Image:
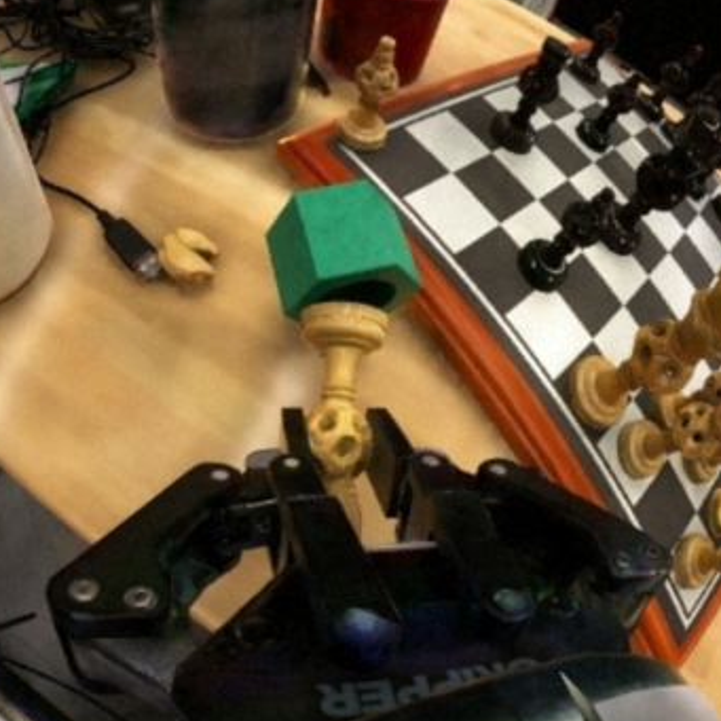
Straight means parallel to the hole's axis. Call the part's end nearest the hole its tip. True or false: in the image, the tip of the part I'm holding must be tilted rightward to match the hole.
False
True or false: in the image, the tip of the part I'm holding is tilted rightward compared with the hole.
True
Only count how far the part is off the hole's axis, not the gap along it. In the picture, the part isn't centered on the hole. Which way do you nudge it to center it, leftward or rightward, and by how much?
Rightward, 5 mm
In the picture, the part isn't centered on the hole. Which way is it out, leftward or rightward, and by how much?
Leftward, 5 mm
